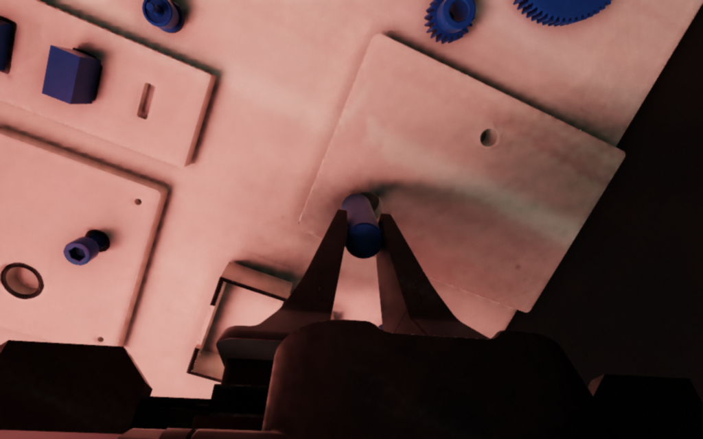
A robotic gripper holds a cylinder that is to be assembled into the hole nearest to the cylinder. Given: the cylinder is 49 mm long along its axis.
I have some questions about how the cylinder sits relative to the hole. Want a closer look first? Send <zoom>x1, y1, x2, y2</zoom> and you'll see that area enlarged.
<zoom>310, 160, 410, 260</zoom>
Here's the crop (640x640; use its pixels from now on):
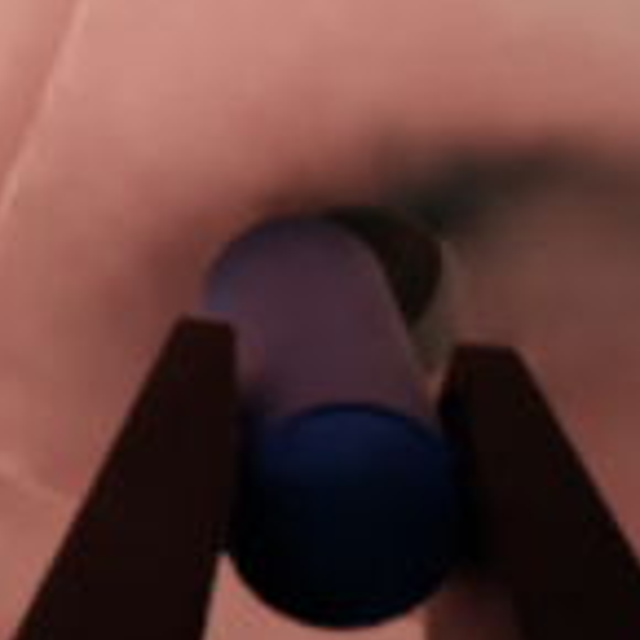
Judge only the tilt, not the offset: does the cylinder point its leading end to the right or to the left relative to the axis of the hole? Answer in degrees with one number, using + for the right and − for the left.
+0.8
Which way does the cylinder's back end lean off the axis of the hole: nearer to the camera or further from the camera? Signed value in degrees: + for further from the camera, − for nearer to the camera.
+0.1
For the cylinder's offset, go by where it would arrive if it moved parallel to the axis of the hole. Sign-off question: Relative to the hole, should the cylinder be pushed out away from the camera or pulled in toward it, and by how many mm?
Out away from the camera, 2.3 mm
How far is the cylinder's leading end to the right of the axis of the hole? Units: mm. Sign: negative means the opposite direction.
-5.4
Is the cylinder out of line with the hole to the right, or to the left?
left
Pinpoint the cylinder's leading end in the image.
[294, 306]
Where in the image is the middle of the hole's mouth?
[362, 305]
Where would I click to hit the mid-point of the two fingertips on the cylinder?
[315, 374]
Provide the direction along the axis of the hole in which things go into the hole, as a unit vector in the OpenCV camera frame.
[-0.07, -0.30, 0.95]
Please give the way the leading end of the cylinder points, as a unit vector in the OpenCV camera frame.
[-0.06, -0.31, 0.95]
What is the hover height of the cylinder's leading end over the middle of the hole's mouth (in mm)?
1.5 mm
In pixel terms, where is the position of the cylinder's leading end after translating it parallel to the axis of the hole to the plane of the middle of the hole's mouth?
[293, 301]
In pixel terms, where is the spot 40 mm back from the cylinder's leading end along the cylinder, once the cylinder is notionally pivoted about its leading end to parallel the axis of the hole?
[341, 467]
